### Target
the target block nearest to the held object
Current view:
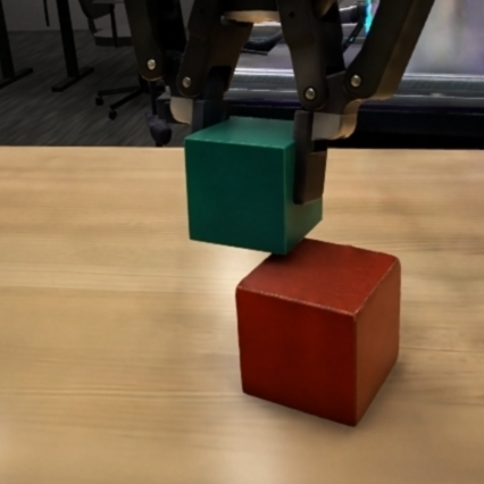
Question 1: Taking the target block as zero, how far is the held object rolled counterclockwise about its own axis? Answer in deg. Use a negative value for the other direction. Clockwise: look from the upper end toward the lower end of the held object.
5
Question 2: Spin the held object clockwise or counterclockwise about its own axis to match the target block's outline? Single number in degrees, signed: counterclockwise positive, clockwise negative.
-5
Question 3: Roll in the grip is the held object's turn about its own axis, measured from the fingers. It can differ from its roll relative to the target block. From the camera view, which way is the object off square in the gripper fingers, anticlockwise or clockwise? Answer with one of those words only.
anticlockwise
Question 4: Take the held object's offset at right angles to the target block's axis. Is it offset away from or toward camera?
Away
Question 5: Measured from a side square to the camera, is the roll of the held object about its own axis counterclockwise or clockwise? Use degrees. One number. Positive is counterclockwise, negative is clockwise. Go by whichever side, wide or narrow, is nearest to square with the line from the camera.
-24
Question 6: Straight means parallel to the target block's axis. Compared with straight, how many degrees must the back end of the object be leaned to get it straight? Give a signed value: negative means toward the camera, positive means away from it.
-4°
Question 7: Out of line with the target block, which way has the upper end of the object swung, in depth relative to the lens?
Away from the lens
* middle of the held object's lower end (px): [258, 229]
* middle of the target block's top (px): [320, 269]
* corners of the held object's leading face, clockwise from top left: [187, 241], [234, 207], [323, 219], [286, 257]
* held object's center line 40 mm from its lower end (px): [256, 141]
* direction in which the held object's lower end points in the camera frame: [0.01, 0.95, 0.31]
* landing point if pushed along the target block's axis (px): [258, 236]
